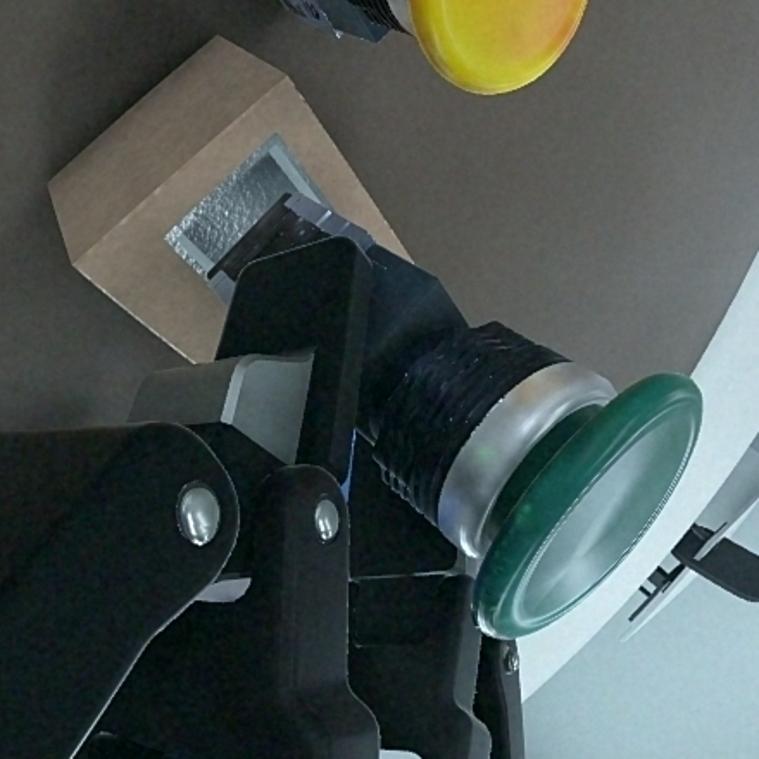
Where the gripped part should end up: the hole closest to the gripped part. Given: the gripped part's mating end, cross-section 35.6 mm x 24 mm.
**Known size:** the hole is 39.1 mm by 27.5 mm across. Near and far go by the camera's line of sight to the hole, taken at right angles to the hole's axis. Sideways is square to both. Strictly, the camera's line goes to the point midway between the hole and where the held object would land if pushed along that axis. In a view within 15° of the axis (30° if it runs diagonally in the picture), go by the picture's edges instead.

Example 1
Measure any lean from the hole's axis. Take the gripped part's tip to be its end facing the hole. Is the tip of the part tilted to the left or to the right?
The tip is tilted to the left.

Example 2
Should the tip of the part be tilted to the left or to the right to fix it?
The tip should be tilted to the right.

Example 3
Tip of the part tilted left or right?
Left

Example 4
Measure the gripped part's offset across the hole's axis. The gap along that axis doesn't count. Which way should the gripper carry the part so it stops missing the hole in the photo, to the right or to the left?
It should carry it to the right.

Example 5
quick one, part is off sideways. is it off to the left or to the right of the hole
to the left

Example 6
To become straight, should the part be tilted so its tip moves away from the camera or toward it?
It should be tilted so its tip moves toward the camera.

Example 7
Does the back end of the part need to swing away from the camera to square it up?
Yes
